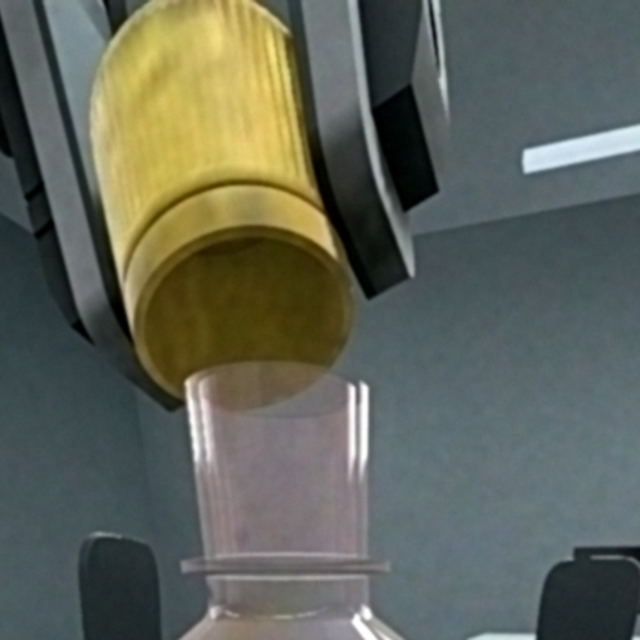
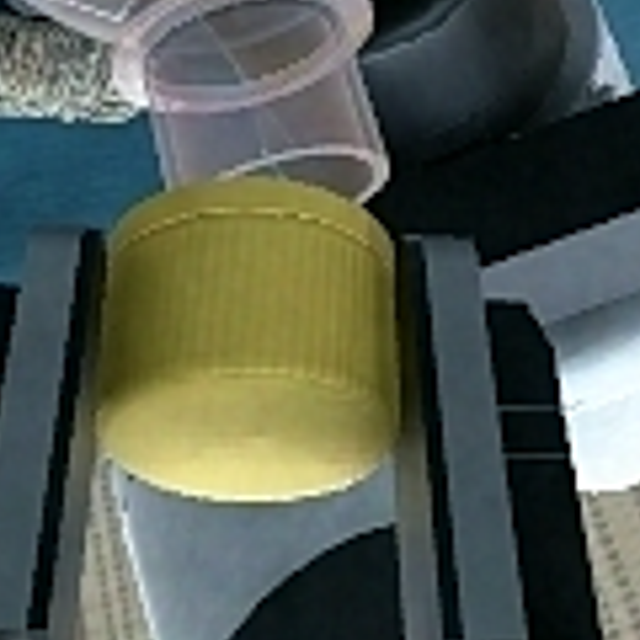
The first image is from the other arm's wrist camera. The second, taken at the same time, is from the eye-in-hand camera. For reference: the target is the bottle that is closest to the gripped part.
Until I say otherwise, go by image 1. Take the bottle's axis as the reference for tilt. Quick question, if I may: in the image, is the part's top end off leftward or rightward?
It is off 9° leftward.
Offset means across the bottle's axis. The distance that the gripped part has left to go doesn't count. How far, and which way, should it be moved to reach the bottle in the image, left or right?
3.8 mm right
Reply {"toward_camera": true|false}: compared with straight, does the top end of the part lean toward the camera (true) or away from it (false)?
{"toward_camera": false}
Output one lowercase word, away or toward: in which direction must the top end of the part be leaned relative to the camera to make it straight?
toward
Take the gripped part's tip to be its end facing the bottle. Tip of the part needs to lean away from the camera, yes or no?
Yes
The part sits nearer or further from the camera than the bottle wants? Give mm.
Further, 4.7 mm.
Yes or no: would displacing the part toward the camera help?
Yes
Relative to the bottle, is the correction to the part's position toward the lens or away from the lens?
Toward the lens
